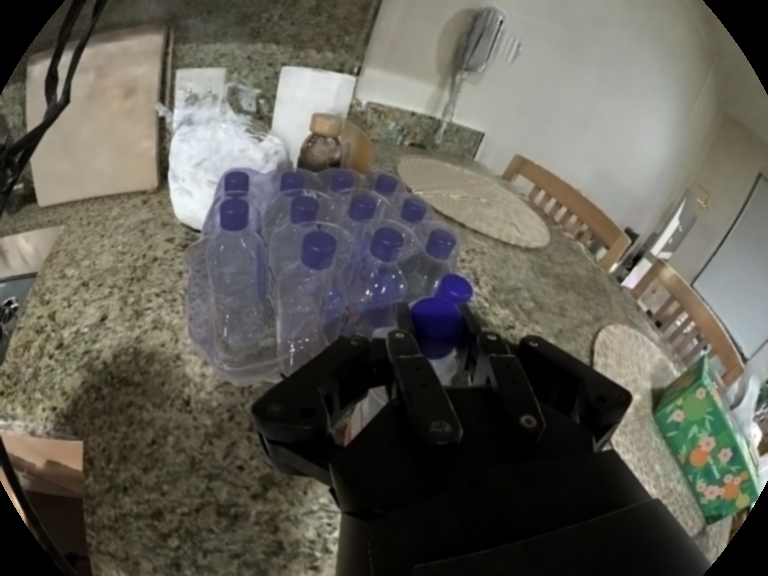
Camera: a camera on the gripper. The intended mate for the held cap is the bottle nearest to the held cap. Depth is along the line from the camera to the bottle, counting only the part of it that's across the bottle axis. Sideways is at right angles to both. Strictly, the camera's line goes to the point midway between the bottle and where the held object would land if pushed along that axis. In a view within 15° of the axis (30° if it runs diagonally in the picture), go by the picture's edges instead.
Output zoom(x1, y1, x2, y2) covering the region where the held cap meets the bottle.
zoom(350, 280, 500, 430)
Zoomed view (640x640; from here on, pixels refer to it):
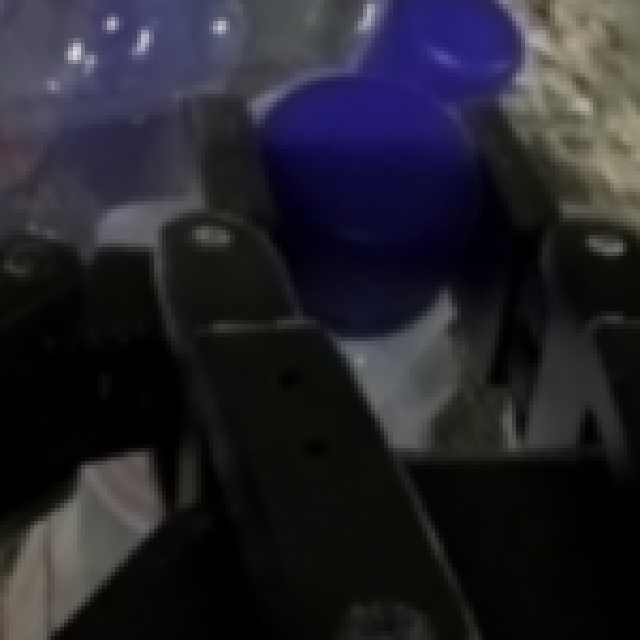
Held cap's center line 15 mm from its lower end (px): [363, 177]
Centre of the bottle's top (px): [386, 349]
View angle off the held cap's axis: 37°
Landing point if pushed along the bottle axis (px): [296, 321]
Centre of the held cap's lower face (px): [343, 247]

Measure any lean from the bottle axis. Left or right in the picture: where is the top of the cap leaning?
Left

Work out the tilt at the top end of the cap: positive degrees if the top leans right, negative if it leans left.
-9°
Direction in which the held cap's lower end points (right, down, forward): [-0.05, 0.71, 0.71]
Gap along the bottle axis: 0.0175 m
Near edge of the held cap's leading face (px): [289, 325]

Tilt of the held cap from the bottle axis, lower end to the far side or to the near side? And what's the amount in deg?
10° to the far side

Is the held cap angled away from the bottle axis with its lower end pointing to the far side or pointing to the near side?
Far side
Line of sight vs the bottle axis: 42°
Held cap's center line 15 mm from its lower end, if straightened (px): [389, 175]
